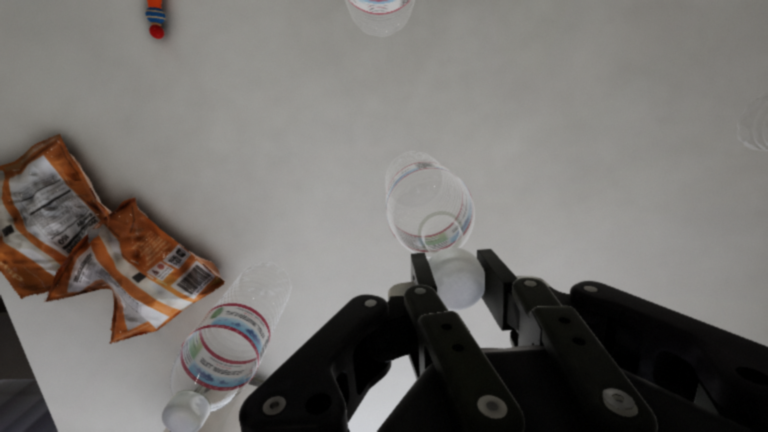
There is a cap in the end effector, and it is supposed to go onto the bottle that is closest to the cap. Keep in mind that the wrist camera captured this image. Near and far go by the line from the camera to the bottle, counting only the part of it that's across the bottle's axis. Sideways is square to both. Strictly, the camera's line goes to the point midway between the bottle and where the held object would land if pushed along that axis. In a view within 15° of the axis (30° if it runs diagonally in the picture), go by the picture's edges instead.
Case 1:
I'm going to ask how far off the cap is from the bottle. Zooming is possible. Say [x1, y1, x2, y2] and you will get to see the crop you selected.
[390, 220, 530, 360]
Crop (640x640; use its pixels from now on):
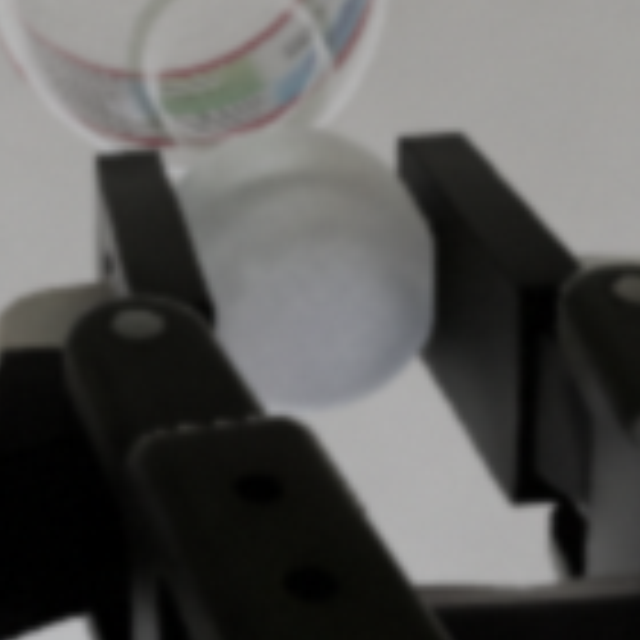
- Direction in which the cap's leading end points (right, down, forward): [-0.01, -0.26, 0.97]
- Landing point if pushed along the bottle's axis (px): (229, 129)
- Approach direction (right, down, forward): [-0.02, -0.30, 0.95]

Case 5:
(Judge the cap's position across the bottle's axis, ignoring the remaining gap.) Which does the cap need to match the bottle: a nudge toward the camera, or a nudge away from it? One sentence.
It needs a nudge toward the camera.

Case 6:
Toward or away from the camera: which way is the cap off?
Away from the camera
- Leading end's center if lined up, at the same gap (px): (304, 202)
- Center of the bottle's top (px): (246, 89)

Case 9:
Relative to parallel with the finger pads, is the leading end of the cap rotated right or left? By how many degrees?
Right, 1°
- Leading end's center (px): (284, 249)
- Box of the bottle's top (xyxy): [157, 5, 335, 170]

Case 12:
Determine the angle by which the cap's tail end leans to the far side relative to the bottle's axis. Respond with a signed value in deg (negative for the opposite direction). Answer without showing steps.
-2
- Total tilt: 2°
